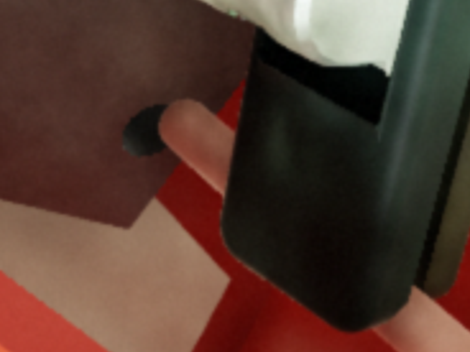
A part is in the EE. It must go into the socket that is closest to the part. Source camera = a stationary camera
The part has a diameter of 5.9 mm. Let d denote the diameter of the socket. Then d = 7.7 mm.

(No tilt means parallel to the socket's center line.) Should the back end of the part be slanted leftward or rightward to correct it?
It should be slanted leftward.
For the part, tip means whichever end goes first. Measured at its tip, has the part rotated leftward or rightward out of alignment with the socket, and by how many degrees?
Leftward, 11°
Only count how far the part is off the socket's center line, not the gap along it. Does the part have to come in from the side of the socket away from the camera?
No
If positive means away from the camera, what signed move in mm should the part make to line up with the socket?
+2.7 mm
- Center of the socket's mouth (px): (152, 130)
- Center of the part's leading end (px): (173, 115)
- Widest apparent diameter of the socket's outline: 67 px
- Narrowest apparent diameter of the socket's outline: 44 px
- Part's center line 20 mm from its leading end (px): (284, 212)
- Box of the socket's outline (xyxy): [121, 104, 182, 156]
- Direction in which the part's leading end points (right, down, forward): [-0.63, -0.59, 0.51]
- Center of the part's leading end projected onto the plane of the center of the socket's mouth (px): (165, 103)
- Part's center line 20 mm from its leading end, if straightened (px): (257, 235)
